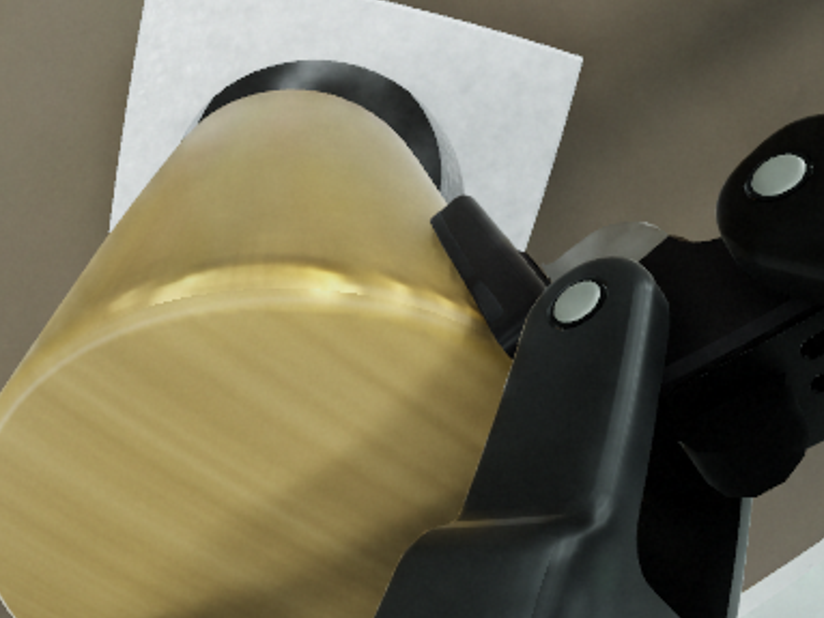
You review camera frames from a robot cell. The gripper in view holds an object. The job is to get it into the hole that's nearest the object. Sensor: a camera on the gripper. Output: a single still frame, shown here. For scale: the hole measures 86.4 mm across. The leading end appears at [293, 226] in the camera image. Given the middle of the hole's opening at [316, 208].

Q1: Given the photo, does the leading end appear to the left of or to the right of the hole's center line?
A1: Left
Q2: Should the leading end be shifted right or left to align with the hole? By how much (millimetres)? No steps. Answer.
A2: 6.5 mm right
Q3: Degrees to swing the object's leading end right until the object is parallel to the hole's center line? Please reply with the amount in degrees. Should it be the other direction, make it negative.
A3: 1
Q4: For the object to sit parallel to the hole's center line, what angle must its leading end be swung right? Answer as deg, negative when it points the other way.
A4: 1
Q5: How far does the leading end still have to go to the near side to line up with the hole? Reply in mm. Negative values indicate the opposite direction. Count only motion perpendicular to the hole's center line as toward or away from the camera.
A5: 5.0
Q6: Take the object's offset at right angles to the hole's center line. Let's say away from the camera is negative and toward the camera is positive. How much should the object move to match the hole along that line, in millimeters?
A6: +5.0 mm
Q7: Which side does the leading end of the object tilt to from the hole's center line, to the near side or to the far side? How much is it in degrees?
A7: 0°
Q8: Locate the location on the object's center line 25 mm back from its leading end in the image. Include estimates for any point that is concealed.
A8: [292, 259]
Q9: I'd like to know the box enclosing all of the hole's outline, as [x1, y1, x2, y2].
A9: [168, 59, 464, 340]
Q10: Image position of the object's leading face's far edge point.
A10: [292, 349]
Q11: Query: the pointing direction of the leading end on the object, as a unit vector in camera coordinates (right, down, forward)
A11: [0.02, -0.36, 0.93]
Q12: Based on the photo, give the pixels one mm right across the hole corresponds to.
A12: 3.5
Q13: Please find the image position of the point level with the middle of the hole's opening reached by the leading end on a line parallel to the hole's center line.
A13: [293, 225]
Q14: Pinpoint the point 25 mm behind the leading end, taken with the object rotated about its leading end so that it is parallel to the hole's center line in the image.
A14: [291, 258]
